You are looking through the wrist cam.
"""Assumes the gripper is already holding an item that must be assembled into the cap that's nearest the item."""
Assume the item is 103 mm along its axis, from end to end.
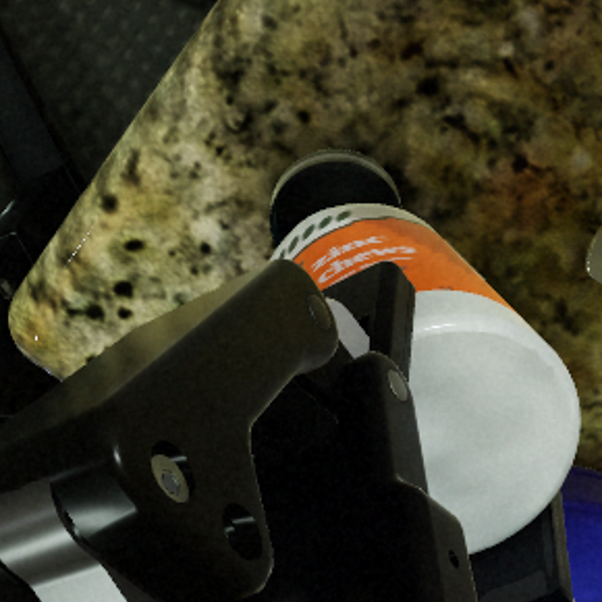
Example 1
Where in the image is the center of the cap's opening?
(336, 224)
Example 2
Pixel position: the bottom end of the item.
(344, 272)
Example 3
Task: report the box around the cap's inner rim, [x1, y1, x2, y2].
[273, 165, 399, 281]
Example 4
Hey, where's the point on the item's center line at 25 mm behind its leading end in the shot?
(362, 304)
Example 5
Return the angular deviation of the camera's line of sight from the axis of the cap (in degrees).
22
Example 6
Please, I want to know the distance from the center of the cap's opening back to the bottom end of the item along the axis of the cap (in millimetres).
36.6
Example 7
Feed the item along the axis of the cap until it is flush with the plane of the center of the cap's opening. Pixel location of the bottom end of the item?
(341, 222)
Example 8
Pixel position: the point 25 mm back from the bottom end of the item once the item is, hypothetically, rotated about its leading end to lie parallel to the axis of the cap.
(347, 314)
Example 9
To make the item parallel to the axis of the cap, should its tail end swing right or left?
Left
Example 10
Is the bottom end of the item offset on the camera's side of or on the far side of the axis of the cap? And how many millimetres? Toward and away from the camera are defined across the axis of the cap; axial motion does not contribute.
0.5 mm to the camera's side
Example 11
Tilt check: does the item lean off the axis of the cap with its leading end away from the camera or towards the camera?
Away
